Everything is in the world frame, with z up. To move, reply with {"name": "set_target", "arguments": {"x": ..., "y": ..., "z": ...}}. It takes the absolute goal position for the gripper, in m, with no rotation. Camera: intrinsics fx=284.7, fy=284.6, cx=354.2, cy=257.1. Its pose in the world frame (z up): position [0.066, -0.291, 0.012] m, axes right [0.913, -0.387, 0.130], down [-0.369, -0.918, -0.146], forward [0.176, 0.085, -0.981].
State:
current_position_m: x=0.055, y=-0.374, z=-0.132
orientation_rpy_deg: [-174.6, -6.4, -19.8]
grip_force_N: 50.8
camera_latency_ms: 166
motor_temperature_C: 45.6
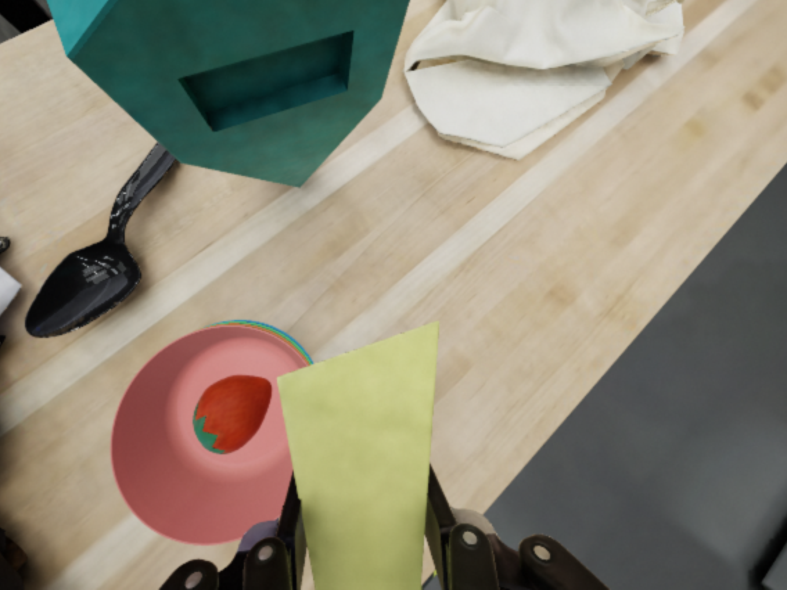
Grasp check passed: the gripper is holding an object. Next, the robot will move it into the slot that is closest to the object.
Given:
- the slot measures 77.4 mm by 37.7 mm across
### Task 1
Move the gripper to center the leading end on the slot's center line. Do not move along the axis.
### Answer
{"name": "set_target", "arguments": {"x": 0.065, "y": -0.374, "z": -0.115}}
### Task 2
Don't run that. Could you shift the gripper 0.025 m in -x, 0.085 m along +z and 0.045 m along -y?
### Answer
{"name": "set_target", "arguments": {"x": 0.030, "y": -0.419, "z": -0.047}}
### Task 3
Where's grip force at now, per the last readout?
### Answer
50.8 N
